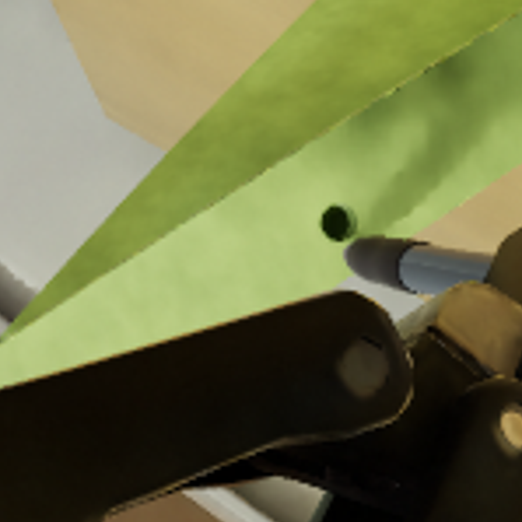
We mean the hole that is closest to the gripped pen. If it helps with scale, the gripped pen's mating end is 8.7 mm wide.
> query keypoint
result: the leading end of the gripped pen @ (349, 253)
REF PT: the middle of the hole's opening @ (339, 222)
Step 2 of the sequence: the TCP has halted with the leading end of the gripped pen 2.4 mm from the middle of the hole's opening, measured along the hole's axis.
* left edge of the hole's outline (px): (320, 222)
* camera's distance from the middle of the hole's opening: 25.4 cm
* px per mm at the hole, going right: 3.9
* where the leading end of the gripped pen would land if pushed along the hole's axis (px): (347, 253)
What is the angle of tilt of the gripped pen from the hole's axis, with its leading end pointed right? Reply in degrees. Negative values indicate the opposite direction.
-6.2
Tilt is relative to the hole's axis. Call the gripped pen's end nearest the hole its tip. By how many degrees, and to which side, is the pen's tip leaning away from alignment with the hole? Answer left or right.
6.2 degrees, left
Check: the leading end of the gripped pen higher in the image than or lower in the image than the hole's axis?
lower
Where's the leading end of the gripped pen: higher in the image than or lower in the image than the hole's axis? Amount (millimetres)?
7.8 mm lower
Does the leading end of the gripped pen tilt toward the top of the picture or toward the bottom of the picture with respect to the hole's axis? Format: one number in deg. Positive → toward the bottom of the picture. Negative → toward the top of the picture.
-1.0
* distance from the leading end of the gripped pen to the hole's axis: 8.1 mm
